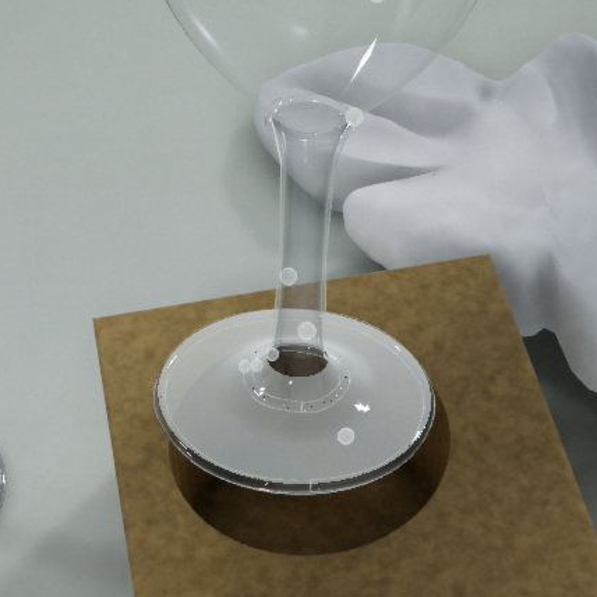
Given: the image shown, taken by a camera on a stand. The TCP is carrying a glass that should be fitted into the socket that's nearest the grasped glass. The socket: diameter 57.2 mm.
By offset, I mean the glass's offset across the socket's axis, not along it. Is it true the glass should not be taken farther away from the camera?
Yes
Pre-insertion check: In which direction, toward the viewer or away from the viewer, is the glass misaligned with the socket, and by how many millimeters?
Away from the viewer, 2.4 mm
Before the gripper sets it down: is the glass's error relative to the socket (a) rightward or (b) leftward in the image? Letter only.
b
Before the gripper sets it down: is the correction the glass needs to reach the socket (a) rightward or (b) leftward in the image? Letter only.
a
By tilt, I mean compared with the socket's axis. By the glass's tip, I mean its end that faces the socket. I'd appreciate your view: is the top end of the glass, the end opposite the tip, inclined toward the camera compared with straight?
No
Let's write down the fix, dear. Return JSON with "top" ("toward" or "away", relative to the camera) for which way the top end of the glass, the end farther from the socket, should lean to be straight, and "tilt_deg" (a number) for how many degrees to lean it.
{"top": "toward", "tilt_deg": 10.8}
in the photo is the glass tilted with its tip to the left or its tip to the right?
left
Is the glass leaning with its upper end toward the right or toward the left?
Its upper end is leaning toward the right.
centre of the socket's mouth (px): (310, 437)
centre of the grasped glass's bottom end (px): (295, 401)
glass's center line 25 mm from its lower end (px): (301, 300)
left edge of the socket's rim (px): (168, 447)
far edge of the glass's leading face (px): (287, 317)
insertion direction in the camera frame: [-0.02, 0.61, 0.80]
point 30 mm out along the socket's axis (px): (303, 339)
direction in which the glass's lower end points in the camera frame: [-0.10, 0.75, 0.66]
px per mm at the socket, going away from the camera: 3.9
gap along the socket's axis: 9.0 mm
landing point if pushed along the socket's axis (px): (297, 429)
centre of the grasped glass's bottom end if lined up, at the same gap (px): (308, 409)
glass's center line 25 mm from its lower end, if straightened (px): (289, 317)
